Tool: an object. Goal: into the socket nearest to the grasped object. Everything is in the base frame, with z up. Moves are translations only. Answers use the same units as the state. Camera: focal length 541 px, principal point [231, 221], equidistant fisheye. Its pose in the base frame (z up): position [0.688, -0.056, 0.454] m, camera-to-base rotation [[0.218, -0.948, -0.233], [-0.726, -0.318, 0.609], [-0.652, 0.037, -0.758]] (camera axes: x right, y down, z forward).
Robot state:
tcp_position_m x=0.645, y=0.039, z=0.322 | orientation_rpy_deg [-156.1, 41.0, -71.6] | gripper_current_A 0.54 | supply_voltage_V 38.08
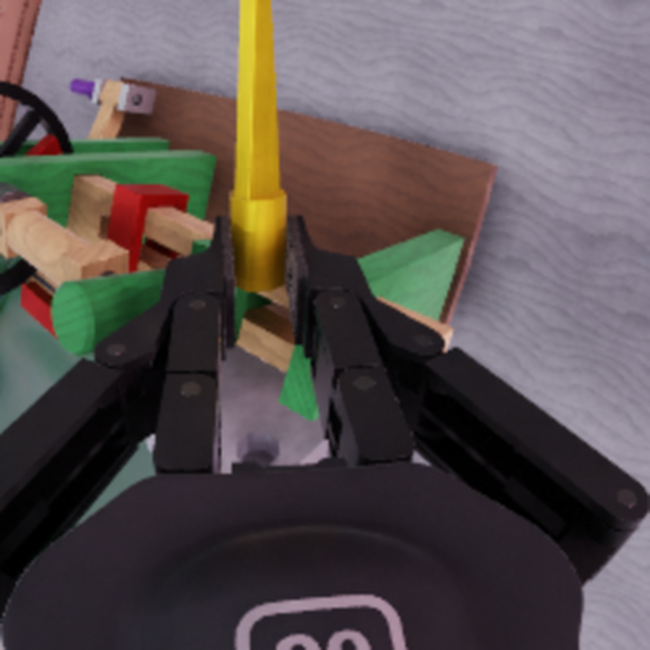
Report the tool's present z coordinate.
0.322 m
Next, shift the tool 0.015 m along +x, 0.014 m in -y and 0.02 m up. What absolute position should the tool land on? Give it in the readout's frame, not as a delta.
x=0.660, y=0.025, z=0.342
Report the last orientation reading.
[-156.1, 41.0, -71.6]
